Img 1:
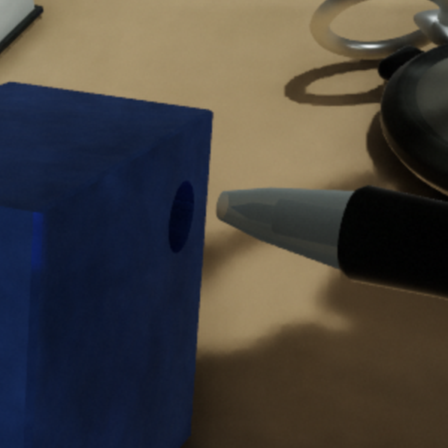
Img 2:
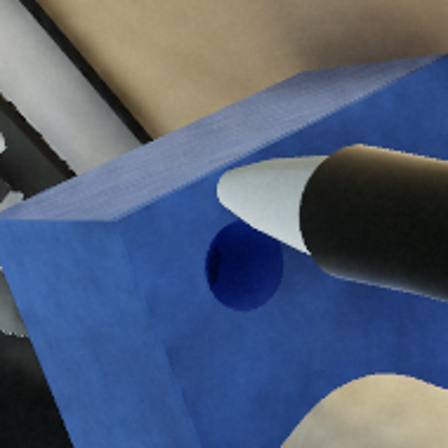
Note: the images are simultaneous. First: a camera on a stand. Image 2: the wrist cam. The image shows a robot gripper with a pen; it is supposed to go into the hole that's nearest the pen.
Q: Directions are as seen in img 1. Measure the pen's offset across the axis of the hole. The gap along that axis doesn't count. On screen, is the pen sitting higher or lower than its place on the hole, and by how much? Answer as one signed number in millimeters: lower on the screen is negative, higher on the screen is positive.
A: +2 mm
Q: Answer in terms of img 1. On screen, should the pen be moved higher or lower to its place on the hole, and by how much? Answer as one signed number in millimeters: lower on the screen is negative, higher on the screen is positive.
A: -2 mm
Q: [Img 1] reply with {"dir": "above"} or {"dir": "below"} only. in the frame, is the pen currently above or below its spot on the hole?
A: {"dir": "above"}
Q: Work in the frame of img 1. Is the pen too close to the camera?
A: No.
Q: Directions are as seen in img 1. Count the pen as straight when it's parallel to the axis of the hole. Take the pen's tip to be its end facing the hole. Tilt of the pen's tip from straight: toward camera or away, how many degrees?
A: Away, 7°
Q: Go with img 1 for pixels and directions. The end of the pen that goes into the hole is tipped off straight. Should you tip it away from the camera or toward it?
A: toward
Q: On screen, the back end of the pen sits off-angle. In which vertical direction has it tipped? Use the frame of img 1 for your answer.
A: Down
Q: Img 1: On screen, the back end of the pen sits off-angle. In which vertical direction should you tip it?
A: Up
